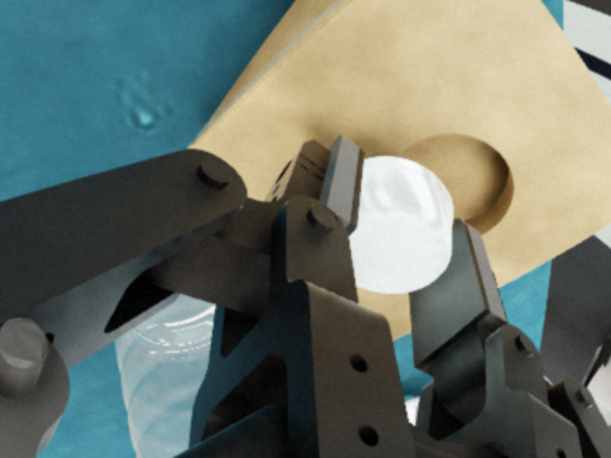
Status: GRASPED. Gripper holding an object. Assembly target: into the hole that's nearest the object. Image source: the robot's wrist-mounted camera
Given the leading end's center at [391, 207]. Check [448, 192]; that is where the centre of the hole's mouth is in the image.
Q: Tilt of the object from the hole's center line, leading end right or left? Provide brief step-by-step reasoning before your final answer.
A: Leading end at [391, 207]
10 mm back along its center line: [385, 233]
If it were straight, that would be at [388, 231]
The difference has a component of 2.8 px left
At about 4.12 px/mm, that's 2.8 / 4.12 = 0.7 mm
Its back end leans asin(0.7 / 10) = 4° that way, so its leading end points right
=> right

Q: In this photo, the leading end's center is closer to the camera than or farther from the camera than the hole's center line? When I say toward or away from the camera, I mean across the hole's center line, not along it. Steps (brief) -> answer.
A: Leading end at [391, 207], hole at [448, 192]
Gap along the axis ≈ 12.5 mm
Pushed straight in, it lands at [393, 180]
Its miss has a component of 11.3 px closer to the camera
Scale that way ≈ 2.97 px/mm
Offset = 11.3 / 2.97 = 3.8 mm
=> closer

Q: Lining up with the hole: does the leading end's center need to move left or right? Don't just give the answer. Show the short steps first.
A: Leading end at [391, 207], hole at [448, 192]
Gap along the axis ≈ 12.5 mm
Pushed straight in, it lands at [393, 180]
Its miss has a component of 55.0 px left
Scale that way ≈ 3.57 px/mm
Offset = 55.0 / 3.57 = 15.4 mm
=> right

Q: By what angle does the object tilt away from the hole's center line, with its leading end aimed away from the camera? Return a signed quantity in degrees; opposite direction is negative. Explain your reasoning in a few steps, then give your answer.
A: If it were straight, the object would be seen about 36° from end-on
It's seen about 40° from end-on
Its back end leans 40 - 36 = 4° farther from the camera, so its leading end points closer to the camera
=> -4

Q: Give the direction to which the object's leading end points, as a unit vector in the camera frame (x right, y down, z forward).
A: [0.18, -0.57, 0.80]
